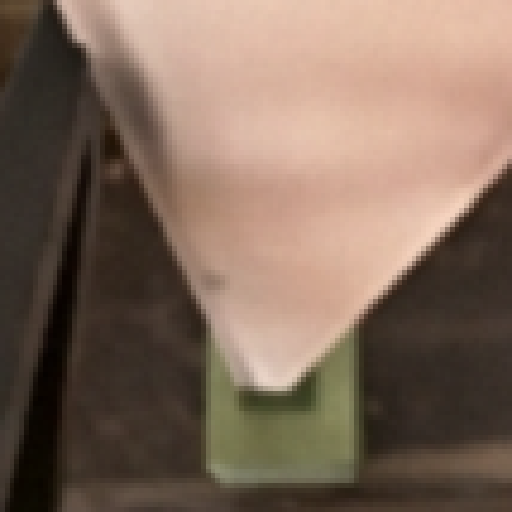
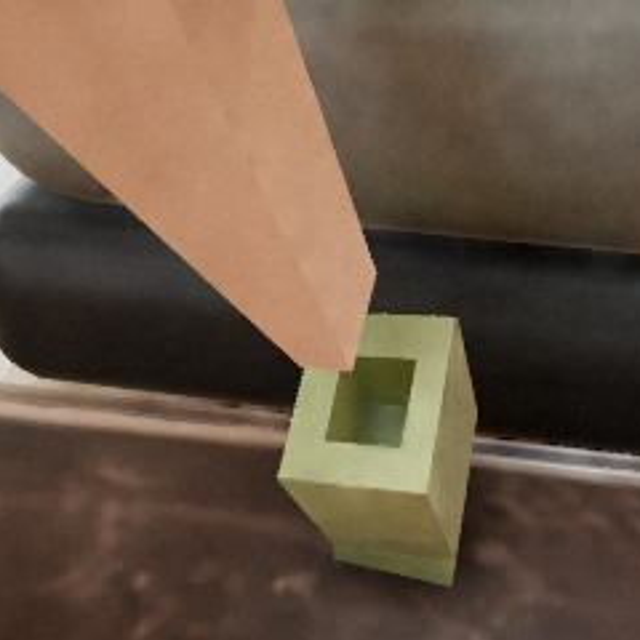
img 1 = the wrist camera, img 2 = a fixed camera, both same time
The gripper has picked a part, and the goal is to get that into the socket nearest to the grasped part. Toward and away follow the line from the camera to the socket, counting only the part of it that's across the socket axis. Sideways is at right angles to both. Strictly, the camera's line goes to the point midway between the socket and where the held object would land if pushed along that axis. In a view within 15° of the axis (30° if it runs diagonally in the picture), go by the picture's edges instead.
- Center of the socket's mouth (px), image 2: (371, 399)
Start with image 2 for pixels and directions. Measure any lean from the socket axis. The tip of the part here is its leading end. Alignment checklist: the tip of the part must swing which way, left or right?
left
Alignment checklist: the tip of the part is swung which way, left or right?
right
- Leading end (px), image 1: (265, 338)
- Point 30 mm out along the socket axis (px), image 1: (269, 333)
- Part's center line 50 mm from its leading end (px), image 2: (173, 75)
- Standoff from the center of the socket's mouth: 27.2 mm
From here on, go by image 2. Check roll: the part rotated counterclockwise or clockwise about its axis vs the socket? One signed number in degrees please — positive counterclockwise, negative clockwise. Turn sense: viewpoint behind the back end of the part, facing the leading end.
-3
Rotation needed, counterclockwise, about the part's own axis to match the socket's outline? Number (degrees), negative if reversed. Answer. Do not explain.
+3
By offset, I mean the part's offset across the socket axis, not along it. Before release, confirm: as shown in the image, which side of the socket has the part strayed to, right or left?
Right
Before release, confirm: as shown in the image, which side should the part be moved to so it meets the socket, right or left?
Left
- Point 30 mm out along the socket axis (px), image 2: (329, 311)
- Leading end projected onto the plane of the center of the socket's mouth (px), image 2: (375, 398)
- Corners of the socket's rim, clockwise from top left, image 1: (239, 313), (313, 312), (314, 409), (238, 410)
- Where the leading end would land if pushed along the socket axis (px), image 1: (272, 362)
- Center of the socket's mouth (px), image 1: (276, 361)
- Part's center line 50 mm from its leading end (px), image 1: (280, 260)
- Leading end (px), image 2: (339, 320)
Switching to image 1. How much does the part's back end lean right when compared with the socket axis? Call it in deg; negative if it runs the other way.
+5
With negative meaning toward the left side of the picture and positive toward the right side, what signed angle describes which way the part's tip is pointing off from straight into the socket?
-5°
